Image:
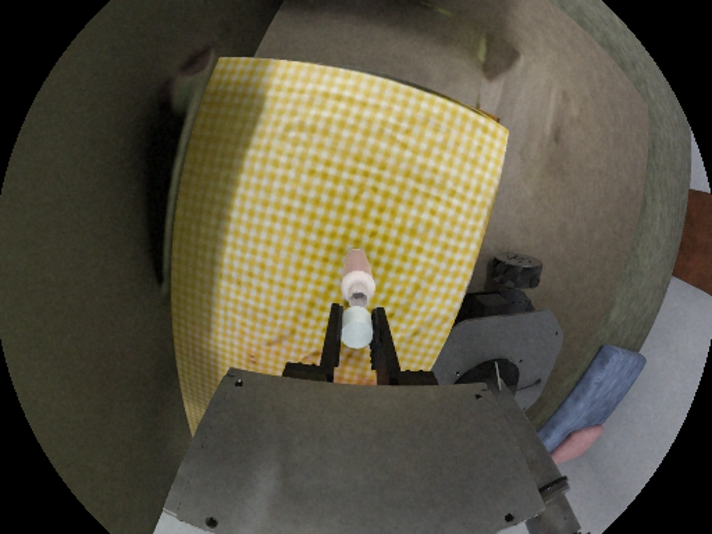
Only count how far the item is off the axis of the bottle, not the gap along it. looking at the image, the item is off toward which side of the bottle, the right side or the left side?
the left side

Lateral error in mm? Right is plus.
-2.8 mm

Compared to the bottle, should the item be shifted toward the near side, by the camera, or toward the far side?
Toward the near side, 4.7 mm.
